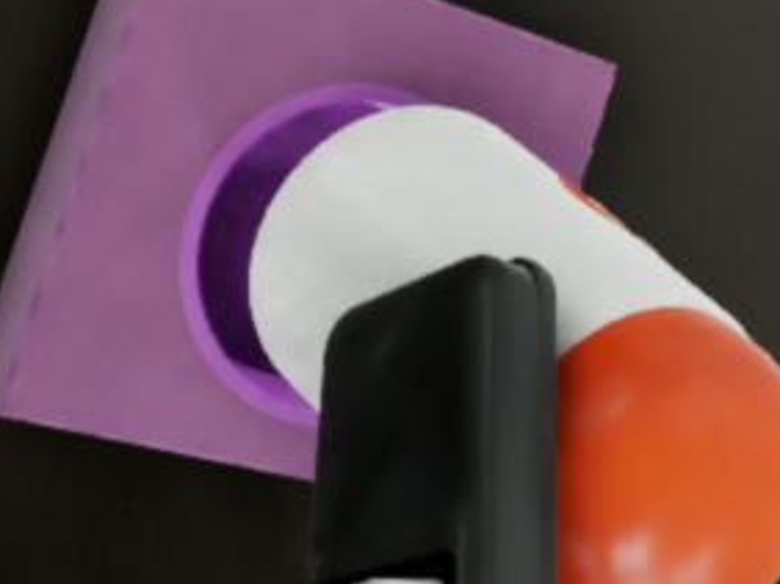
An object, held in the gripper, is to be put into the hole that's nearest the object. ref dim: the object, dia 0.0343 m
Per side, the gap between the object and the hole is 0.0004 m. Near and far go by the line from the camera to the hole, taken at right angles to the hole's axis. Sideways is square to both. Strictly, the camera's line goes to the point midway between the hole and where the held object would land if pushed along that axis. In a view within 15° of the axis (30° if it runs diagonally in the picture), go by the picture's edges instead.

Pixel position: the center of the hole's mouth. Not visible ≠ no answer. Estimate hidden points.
(353, 256)
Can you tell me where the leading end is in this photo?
(394, 251)
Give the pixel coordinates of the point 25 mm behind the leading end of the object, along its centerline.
(509, 354)
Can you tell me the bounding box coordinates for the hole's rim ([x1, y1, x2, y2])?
[197, 100, 496, 410]
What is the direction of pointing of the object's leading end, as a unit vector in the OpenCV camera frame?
[-0.51, -0.28, 0.81]
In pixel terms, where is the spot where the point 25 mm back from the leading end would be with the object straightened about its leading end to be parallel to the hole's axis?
(485, 294)
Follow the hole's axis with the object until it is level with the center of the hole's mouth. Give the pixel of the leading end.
(367, 238)
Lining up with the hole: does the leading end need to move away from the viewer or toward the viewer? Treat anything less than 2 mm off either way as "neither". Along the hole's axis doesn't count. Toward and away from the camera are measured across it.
neither
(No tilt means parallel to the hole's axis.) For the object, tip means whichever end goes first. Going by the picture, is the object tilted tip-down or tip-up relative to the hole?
tip-up
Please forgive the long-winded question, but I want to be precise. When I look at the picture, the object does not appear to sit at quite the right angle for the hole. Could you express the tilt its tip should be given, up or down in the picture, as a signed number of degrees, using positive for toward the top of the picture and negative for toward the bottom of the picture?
-9°
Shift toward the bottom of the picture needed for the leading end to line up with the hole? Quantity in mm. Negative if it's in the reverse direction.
2.5
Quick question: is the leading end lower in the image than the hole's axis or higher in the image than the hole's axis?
Higher
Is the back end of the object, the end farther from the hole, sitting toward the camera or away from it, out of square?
Away from it
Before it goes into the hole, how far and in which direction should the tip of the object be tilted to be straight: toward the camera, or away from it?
13° away from the camera
